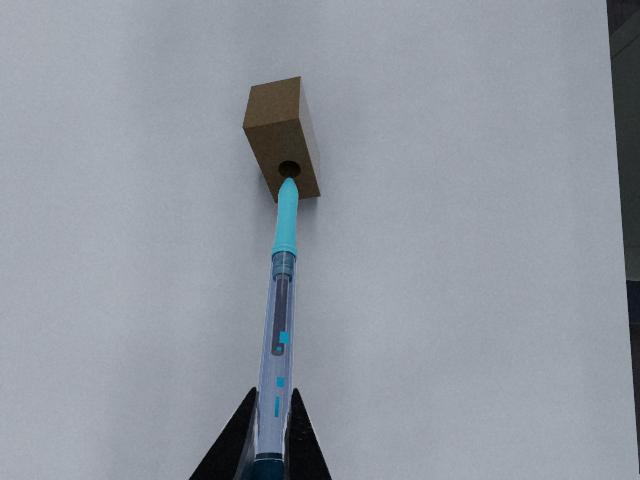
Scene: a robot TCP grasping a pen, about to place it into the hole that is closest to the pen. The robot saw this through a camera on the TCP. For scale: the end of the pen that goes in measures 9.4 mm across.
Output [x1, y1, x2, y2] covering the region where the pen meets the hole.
[240, 130, 340, 230]
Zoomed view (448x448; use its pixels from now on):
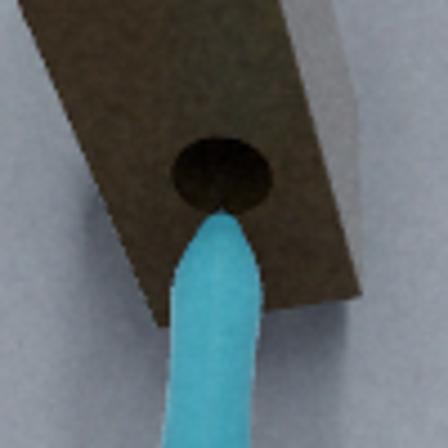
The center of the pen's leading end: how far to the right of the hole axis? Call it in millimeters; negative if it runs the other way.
0.3
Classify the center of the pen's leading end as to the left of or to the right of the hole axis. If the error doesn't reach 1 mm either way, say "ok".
ok
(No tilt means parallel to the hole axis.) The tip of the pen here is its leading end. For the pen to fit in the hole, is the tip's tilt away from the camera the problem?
Yes
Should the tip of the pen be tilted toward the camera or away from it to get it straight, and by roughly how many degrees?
Toward the camera, 4°
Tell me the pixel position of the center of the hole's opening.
[222, 177]
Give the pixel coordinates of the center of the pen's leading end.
[223, 200]
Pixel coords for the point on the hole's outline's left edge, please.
[171, 172]
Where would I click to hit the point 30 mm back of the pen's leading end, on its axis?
[210, 384]
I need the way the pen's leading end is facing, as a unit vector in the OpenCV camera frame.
[-0.02, -0.73, 0.68]
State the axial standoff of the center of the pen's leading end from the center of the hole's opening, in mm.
1.6 mm
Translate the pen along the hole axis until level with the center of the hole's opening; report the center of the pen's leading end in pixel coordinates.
[224, 190]
